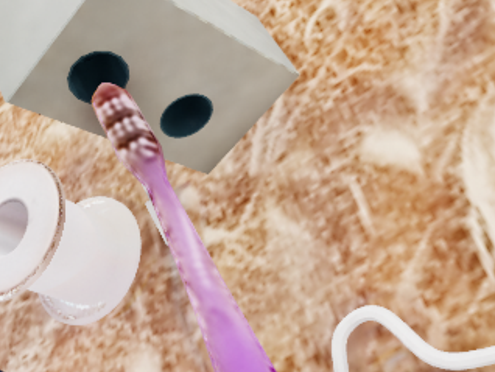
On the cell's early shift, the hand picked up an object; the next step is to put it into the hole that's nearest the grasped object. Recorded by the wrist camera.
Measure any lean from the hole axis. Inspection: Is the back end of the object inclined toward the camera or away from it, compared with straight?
The back end is inclined 6° away from the camera.

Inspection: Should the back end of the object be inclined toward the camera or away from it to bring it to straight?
The back end should be inclined 6° toward the camera.

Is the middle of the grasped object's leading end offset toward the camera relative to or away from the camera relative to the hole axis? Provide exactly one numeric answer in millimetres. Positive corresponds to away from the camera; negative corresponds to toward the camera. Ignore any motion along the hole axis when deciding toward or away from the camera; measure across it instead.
2.7

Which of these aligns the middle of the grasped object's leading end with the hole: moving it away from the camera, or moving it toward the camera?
Toward

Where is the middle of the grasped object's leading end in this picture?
[106, 90]

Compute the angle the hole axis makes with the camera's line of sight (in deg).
43

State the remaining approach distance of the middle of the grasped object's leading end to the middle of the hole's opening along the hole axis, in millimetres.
3.1 mm

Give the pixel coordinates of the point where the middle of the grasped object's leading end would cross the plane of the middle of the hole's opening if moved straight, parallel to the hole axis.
[103, 83]

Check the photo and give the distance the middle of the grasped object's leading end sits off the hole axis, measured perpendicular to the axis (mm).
2.8
